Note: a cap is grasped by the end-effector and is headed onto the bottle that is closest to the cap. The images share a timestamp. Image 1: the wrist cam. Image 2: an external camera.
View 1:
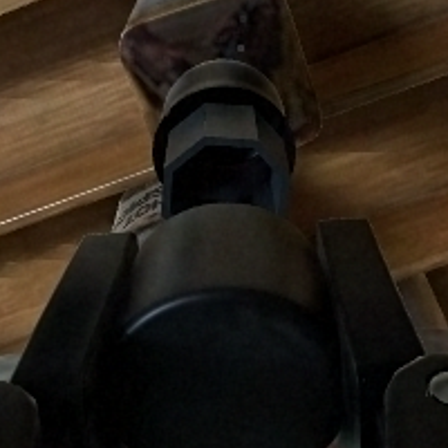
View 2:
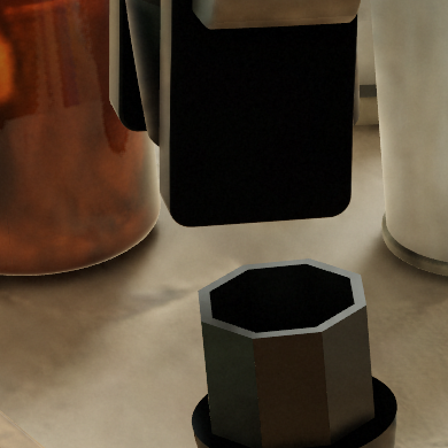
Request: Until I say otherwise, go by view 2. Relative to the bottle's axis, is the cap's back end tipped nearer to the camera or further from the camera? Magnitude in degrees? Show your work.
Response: Leading end at (252, 118)
10 mm back along its center line: (245, 41)
If it were straight, that would be at (246, 42)
The difference has a component of 0.7 px further from the camera
At about 3.3 px/mm, that's 0.7 / 3.3 = 0.2 mm
Its back end leans asin(0.2 / 10) = 1° that way, so its leading end points nearer to the camera
Final answer: 1° further
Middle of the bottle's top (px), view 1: (225, 196)
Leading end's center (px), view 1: (227, 290)
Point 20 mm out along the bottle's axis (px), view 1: (227, 262)
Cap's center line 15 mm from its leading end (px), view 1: (227, 364)
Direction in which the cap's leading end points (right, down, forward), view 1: [-0.02, -0.37, 0.93]
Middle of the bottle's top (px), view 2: (281, 297)
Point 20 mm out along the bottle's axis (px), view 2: (268, 150)
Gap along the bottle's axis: 24.4 mm
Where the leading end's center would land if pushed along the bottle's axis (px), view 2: (268, 299)
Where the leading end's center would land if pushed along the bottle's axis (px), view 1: (225, 205)
